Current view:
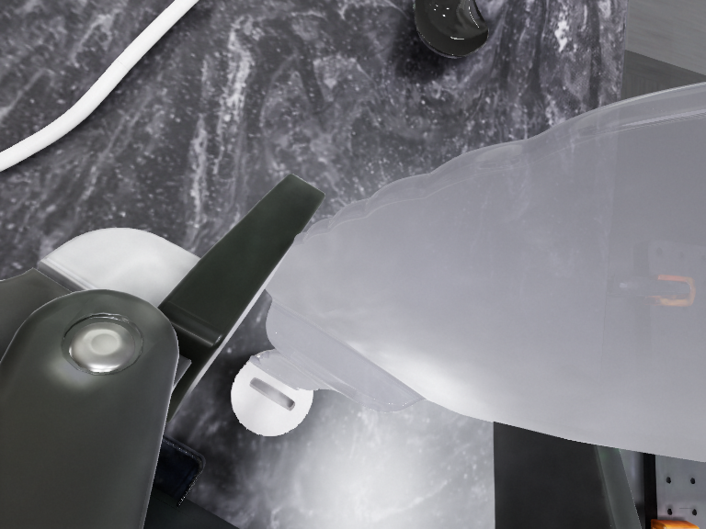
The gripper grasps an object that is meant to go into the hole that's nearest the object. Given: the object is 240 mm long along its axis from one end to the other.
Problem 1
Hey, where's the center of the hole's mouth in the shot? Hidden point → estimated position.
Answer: (272, 393)
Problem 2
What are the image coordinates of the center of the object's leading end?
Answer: (270, 372)
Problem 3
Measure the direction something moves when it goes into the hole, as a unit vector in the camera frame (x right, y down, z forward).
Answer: [-0.18, 0.16, 0.97]
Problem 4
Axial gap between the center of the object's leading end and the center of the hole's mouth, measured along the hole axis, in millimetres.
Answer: Can't tell exactly from nearly end-on: roughly 0 to 19 mm. A look from the side would help.
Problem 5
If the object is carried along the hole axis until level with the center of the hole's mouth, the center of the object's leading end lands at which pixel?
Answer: (270, 372)
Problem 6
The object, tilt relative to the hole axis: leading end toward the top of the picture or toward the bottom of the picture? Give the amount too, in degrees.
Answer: Down, 6°
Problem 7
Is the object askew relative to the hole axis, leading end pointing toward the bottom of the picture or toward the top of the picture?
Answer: Down
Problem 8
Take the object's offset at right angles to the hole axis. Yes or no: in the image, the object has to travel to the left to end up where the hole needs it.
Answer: No
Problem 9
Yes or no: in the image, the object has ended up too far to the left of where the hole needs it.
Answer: Yes
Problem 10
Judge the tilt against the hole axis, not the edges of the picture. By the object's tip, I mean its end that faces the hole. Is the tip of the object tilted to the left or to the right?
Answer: The tip is tilted to the left.
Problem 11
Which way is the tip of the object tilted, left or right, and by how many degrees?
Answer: Left, 9 degrees
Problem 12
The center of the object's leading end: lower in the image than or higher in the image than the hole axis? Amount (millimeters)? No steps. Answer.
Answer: Higher, 10.8 mm
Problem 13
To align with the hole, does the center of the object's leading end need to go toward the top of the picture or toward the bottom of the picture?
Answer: Down
